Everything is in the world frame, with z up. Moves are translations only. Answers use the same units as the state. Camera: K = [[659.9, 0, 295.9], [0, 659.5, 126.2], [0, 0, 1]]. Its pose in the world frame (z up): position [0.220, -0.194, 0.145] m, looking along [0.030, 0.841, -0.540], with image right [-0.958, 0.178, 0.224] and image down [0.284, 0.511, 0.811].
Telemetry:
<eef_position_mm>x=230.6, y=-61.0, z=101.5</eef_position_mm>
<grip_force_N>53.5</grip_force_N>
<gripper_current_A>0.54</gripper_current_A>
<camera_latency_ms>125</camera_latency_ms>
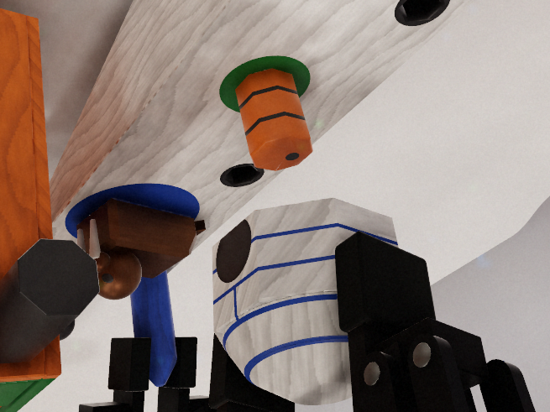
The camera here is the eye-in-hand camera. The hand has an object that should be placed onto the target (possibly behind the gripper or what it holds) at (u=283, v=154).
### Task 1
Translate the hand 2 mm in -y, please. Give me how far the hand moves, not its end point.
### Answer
x=0.0, y=-2.0, z=0.0
